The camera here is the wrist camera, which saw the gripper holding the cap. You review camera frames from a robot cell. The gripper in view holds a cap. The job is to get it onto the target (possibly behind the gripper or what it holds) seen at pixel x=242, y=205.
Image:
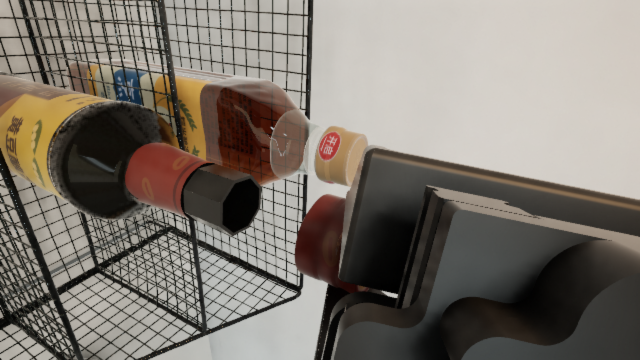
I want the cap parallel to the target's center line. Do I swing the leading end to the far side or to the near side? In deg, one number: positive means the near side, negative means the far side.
1

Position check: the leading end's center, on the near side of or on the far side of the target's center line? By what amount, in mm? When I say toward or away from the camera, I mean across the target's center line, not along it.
2 mm to the far side

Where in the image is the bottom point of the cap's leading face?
(300, 272)

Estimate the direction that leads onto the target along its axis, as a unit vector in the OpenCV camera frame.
[-0.87, -0.25, 0.43]

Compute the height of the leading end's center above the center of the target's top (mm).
35

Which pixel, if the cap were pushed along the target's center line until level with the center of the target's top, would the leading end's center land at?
(245, 207)
